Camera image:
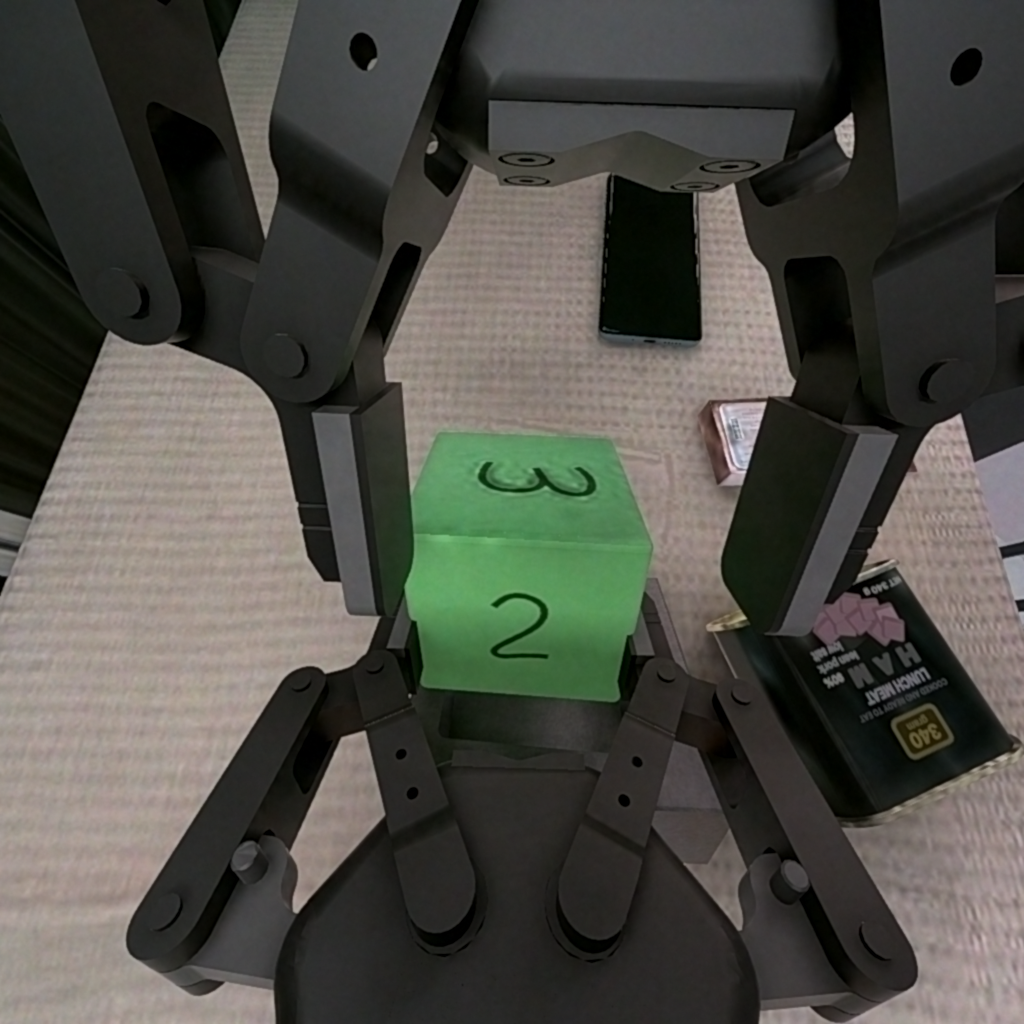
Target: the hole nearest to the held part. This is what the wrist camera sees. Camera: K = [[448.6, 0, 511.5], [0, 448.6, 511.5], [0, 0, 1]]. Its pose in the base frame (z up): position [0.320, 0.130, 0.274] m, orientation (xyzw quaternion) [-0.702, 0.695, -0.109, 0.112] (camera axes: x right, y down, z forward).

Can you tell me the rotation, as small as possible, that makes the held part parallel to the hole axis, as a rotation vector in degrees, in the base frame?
[0, -1, 0]

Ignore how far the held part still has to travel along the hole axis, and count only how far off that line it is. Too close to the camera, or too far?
Too far.

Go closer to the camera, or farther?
Closer.

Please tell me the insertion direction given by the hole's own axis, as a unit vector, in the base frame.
[-0.62, 0.00, -0.78]

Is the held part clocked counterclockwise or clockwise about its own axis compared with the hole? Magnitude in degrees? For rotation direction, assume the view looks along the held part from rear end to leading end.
Counterclockwise, 1°

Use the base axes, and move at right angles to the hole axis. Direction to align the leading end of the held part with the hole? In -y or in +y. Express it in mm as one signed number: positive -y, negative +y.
8.2
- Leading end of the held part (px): (519, 620)
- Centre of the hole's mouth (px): (538, 658)
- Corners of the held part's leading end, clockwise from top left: (448, 561), (593, 565), (620, 703), (417, 697)
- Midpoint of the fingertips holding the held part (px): (520, 592)
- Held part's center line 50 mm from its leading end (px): (521, 521)
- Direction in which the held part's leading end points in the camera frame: [-0.01, 0.84, 0.54]
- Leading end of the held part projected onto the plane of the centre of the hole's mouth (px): (519, 645)
